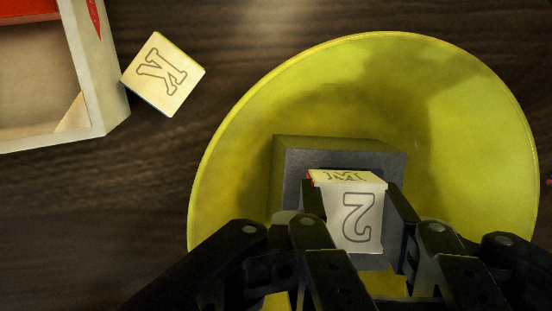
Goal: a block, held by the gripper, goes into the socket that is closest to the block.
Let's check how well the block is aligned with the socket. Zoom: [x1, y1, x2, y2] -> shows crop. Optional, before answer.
[220, 70, 440, 290]
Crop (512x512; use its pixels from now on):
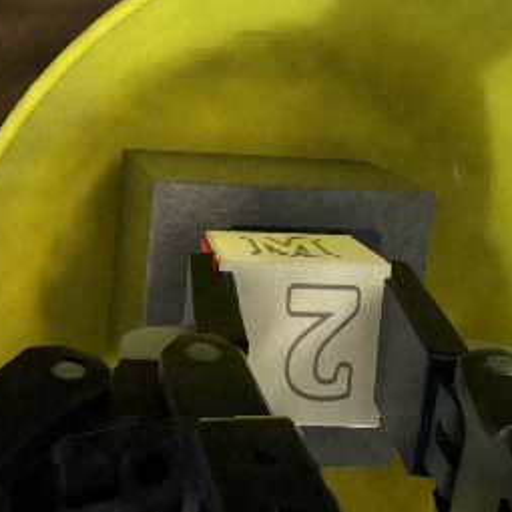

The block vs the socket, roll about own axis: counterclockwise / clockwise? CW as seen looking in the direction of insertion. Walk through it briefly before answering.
Across its leading end, its midline runs from (197, 300) to (349, 305)
Matched to the socket, that would run from (198, 297) to (348, 308)
So it's rolled about 2° counterclockwise
Answer: counterclockwise

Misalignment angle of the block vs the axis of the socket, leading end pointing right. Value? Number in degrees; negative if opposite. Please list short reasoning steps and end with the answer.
Leading end at (273, 303)
30 mm back along its center line: (301, 340)
If it were straight, that would be at (332, 361)
The difference has a component of 30.7 px left
At about 5.38 px/mm, that's 30.7 / 5.38 = 5.7 mm
Its tail end leans asin(5.7 / 30) = 11° that way, so its leading end points right
Answer: 11

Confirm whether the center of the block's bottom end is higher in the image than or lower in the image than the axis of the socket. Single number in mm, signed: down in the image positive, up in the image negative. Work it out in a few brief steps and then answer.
Leading end at (273, 303), socket at (296, 303)
Gap along the axis ≈ 12.9 mm
Pushed straight in, it lands at (253, 283)
Its miss has a component of 23.6 px up in the image
Scale that way ≈ 4.24 px/mm
Offset = 23.6 / 4.24 = 5.6 mm
Answer: -5.6

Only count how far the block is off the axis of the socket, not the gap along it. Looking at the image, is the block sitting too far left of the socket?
Yes

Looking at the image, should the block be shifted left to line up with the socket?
No

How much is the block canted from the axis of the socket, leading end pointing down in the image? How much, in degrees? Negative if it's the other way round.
8

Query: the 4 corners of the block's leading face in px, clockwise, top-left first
(200, 230), (353, 234), (345, 374), (195, 370)

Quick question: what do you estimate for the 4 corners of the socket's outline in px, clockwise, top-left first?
(225, 224), (383, 230), (361, 376), (208, 377)

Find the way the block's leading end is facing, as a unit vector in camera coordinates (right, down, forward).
[0.00, -0.10, 0.99]

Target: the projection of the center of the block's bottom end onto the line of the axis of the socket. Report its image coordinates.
(318, 324)
